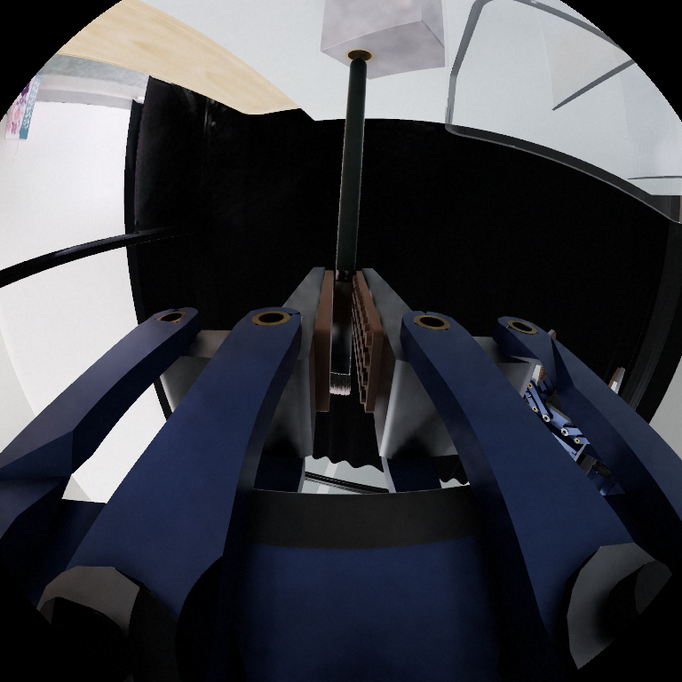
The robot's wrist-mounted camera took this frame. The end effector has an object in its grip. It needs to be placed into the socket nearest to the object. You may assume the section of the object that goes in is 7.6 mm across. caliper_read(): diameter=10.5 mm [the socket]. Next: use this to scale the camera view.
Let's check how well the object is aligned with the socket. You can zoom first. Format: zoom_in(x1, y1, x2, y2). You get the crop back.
zoom_in(300, 10, 400, 110)
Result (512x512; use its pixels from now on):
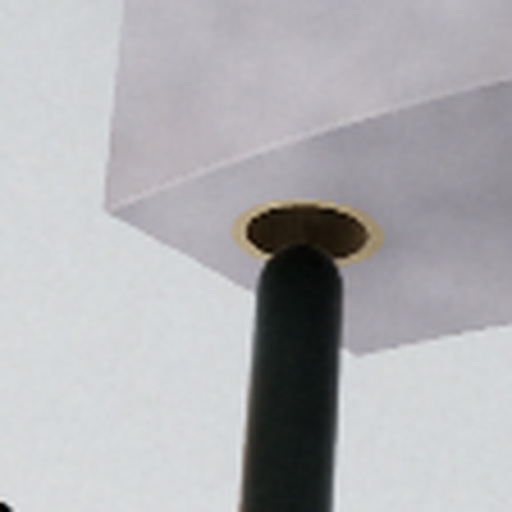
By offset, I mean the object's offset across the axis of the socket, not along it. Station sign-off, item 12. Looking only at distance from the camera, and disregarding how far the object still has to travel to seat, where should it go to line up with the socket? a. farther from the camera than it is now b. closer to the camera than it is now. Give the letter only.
b
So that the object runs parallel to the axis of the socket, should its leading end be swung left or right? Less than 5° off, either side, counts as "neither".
neither
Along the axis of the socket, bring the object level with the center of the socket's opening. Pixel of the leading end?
(303, 245)
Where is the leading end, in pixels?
(303, 249)
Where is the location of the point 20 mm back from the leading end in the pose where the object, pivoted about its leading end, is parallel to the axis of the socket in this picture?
(294, 422)
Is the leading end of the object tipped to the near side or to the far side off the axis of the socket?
far side
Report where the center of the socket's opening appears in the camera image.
(307, 234)
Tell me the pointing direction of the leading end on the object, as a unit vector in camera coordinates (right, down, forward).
[0.06, -0.97, -0.23]
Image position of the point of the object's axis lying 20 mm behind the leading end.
(293, 399)
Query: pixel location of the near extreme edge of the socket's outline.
(308, 205)
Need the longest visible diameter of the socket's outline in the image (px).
123
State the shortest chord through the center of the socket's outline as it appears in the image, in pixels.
57
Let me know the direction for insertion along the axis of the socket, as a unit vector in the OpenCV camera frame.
[0.05, -0.91, -0.42]
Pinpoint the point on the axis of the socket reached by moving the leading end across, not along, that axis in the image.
(306, 238)
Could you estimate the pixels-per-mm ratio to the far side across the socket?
5.4
